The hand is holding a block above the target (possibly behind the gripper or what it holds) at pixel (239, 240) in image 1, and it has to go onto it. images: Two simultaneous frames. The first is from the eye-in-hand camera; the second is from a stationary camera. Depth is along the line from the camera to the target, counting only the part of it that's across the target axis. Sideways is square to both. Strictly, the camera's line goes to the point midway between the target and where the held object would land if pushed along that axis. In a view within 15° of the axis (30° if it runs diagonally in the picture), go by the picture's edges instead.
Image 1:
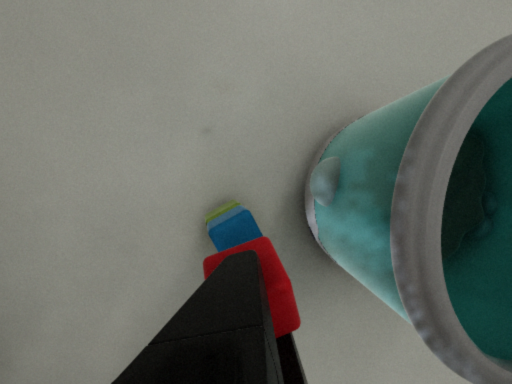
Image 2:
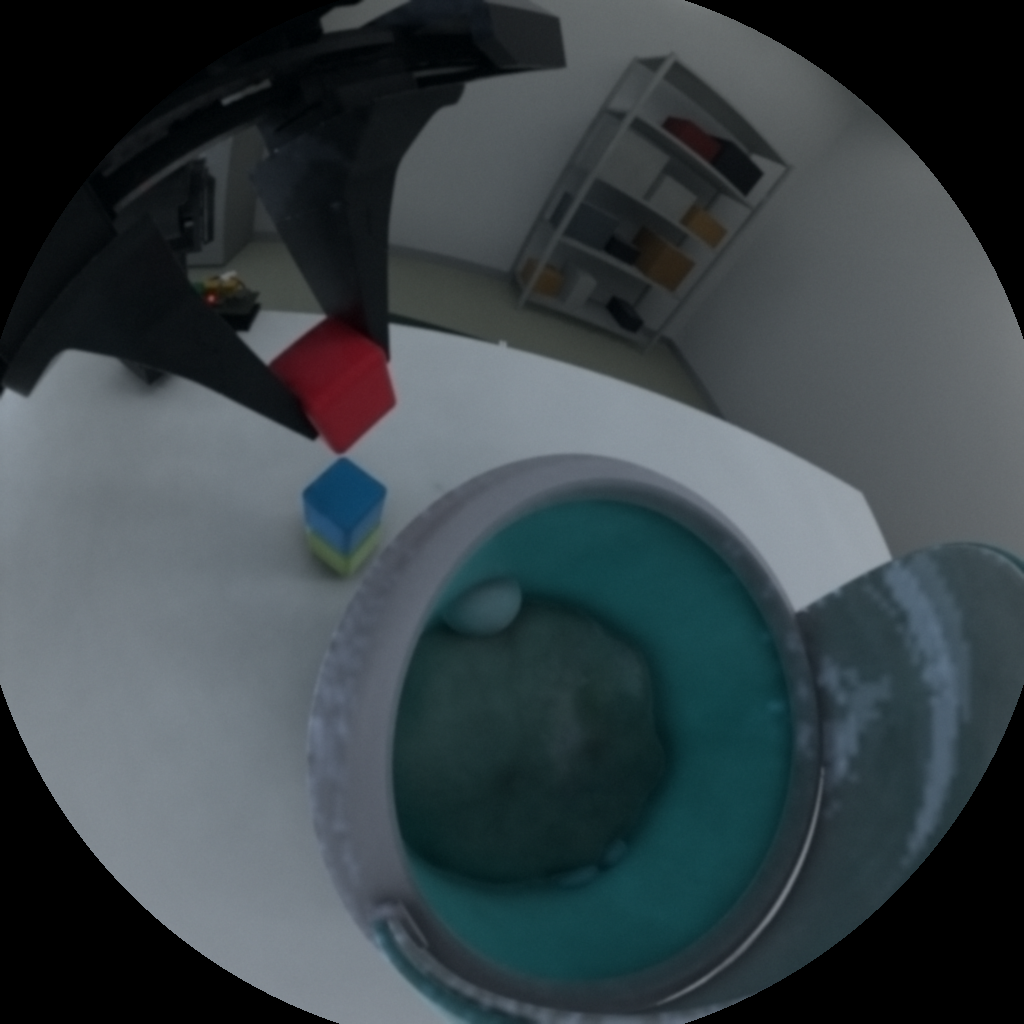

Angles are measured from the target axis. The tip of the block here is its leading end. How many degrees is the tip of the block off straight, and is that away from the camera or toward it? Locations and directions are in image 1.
21°, toward the camera
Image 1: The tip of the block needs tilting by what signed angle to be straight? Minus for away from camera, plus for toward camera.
-21°
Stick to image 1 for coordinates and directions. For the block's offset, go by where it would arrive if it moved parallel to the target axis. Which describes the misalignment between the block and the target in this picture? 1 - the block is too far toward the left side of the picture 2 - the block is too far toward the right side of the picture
1
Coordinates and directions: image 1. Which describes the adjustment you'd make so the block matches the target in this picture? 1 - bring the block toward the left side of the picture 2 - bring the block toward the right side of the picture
2
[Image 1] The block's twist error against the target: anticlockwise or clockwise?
The twist error is clockwise.
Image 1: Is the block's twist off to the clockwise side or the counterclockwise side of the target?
clockwise
